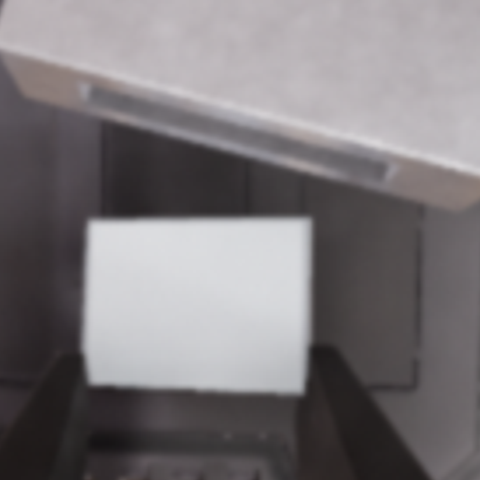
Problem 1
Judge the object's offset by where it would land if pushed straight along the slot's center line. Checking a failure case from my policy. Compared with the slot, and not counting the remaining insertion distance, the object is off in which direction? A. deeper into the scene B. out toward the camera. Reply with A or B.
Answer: A

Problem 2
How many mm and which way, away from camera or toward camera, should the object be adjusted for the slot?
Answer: 21 mm toward the camera.

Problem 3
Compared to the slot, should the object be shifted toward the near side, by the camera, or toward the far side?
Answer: Toward the near side, 21 mm.

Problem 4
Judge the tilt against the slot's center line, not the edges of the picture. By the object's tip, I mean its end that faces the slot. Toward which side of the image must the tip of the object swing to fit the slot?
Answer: Right

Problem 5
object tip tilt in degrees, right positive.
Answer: -14

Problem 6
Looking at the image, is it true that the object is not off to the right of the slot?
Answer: Yes

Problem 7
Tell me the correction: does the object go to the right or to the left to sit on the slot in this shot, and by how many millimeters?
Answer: To the right, 2 millimeters
